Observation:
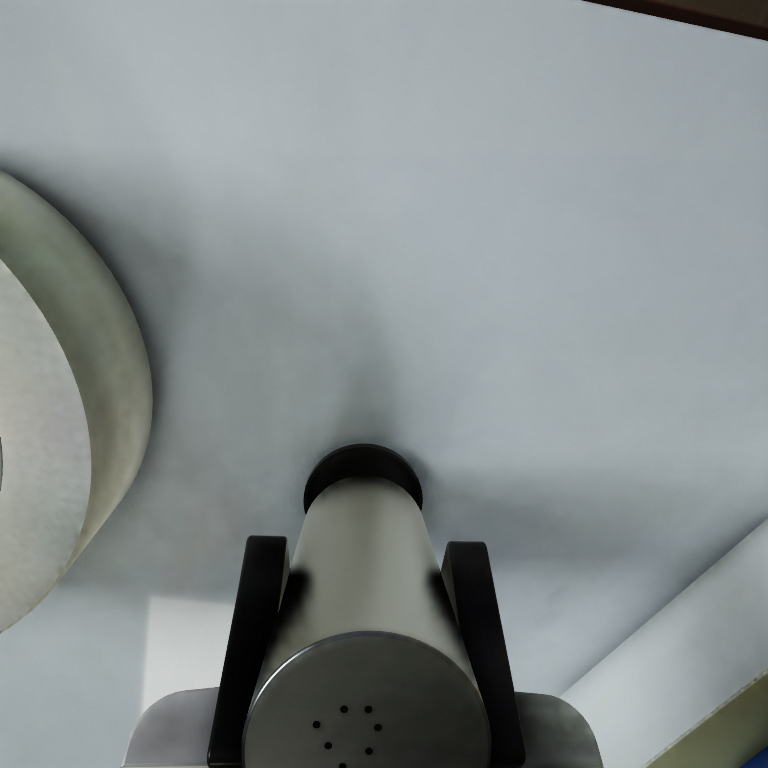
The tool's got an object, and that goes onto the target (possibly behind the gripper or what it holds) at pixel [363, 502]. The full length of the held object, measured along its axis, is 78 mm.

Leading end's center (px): x=364, y=535
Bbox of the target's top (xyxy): [303, 447, 422, 553]
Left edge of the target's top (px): x=302, y=502
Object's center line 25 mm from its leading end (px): x=364, y=576
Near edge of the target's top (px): x=362, y=446
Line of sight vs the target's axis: 29.1°
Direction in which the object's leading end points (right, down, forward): [-0.04, -0.10, 0.99]
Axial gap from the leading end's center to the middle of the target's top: 12.1 mm
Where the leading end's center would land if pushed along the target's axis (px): x=363, y=511
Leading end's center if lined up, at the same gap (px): x=363, y=525

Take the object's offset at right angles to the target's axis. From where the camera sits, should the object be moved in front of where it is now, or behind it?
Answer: in front

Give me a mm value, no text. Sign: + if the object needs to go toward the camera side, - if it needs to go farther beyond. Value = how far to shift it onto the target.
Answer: 2.9

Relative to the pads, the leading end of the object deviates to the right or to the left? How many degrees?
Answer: 1.3° right

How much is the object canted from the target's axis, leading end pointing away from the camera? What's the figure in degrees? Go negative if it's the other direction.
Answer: 12.3
